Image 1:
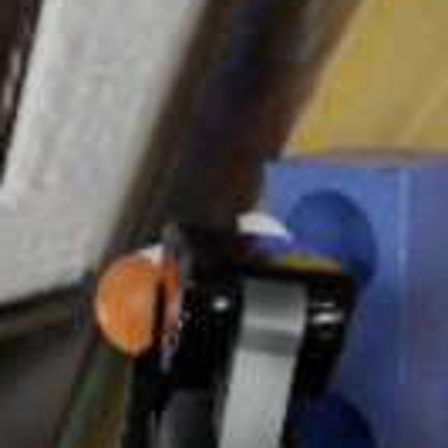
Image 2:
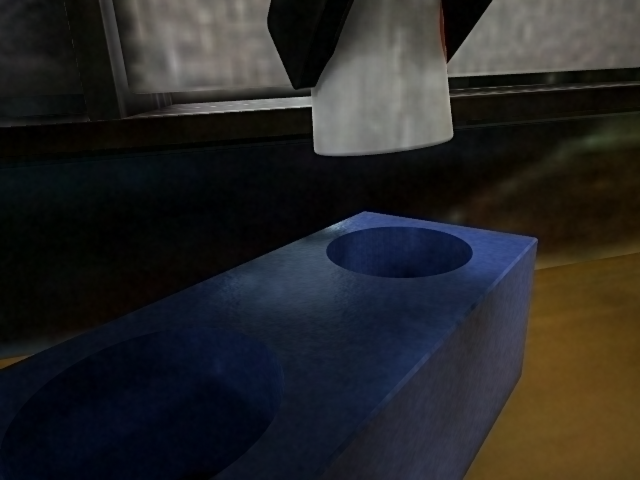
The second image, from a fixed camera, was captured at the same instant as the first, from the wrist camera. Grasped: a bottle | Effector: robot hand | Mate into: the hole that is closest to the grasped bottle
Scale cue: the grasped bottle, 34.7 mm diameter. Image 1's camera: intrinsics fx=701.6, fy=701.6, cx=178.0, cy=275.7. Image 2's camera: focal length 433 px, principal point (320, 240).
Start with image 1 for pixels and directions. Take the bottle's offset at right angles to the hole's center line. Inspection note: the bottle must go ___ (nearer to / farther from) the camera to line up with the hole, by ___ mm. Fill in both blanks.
Nearer to, 4.1 mm

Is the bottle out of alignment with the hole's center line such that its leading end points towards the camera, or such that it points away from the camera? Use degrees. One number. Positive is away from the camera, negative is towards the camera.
-4

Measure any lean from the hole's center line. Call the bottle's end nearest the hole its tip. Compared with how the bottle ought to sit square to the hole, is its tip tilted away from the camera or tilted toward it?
Toward it
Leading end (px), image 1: (264, 266)
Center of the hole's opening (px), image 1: (328, 246)
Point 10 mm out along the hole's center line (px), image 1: (309, 252)
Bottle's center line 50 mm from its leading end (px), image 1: (134, 307)
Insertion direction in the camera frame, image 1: [0.76, -0.23, 0.61]
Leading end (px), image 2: (382, 145)
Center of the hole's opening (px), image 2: (397, 248)
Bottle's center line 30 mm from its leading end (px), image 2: (372, 15)
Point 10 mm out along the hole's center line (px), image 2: (397, 212)
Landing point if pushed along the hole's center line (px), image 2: (382, 247)
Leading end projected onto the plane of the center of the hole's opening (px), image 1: (319, 248)
